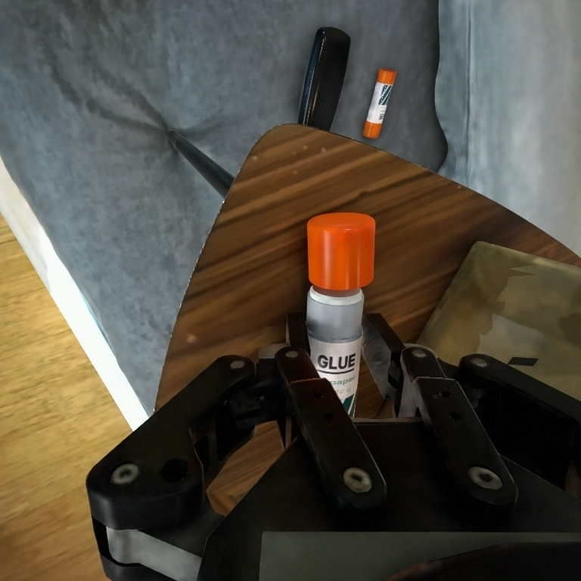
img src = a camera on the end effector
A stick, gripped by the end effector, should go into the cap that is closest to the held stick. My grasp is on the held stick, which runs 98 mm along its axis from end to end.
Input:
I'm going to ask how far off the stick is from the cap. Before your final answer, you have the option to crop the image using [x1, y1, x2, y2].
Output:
[260, 260, 420, 420]
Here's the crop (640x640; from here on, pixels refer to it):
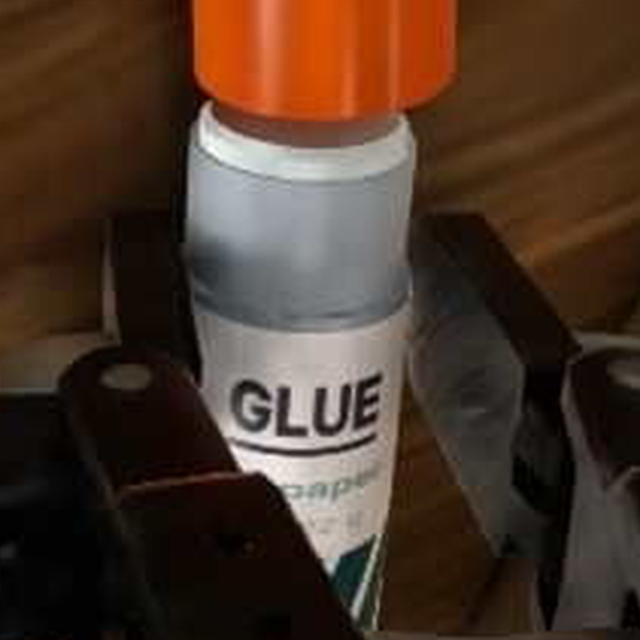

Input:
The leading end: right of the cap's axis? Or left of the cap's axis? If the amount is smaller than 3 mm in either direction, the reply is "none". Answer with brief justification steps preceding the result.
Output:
Leading end at (304, 109), cap at (323, 68)
Gap along the axis ≈ 4.6 mm
Pushed straight in, it lands at (304, 70)
Its miss has a component of 19.4 px left
Scale that way ≈ 9.46 px/mm
Offset = 19.4 / 9.46 = 2.1 mm
Final answer: none

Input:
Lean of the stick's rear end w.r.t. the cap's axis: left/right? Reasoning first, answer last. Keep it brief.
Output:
Leading end at (304, 109)
30 mm back along its center line: (288, 351)
If it were straight, that would be at (307, 346)
The difference has a component of 19.2 px left
At about 8.7 px/mm, that's 19.2 / 8.7 = 2.2 mm
Its rear end leans asin(2.2 / 30) = 4° that way, so its leading end points right
Final answer: left

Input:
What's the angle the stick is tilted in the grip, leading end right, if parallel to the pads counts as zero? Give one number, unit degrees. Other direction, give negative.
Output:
-1

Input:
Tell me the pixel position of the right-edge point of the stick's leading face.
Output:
(411, 116)

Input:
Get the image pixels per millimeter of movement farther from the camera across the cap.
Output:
3.5

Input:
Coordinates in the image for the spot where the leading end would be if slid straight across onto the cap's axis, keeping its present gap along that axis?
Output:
(323, 108)

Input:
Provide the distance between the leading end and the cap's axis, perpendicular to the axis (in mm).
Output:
2.1 mm
